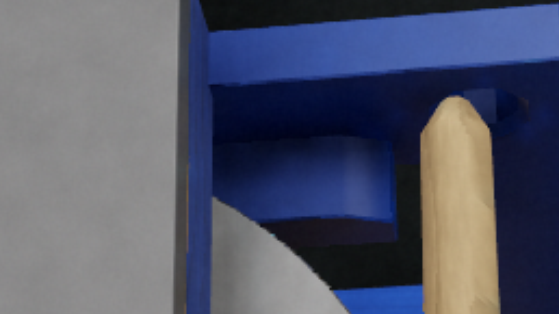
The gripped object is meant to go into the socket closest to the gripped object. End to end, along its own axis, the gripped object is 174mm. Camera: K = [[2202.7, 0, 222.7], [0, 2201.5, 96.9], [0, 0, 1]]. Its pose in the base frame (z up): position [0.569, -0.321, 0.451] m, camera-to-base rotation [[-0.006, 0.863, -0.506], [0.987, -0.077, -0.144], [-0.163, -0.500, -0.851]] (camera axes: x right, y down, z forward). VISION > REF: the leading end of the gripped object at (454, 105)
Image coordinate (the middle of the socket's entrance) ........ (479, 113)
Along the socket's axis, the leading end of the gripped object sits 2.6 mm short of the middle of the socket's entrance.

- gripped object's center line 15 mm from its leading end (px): (458, 200)

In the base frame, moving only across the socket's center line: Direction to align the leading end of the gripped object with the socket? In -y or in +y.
+y
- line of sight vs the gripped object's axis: 46°

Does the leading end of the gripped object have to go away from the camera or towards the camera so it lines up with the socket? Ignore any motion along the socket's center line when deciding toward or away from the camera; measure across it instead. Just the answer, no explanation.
away

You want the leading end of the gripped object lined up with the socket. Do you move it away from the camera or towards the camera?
away

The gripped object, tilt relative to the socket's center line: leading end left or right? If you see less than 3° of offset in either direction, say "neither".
neither

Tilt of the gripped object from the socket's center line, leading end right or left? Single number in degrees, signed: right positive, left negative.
1

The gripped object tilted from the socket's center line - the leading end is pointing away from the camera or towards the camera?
away

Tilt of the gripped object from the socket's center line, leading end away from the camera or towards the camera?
away

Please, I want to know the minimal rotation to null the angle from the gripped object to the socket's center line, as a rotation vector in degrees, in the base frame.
[0, 14, 0]

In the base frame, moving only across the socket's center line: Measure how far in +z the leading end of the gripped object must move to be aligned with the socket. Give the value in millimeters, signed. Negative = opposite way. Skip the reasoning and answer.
-7.2
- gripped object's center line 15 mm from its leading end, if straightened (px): (461, 219)
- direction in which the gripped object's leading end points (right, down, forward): [0.05, -0.72, 0.69]
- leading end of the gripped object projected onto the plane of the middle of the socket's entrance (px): (453, 86)
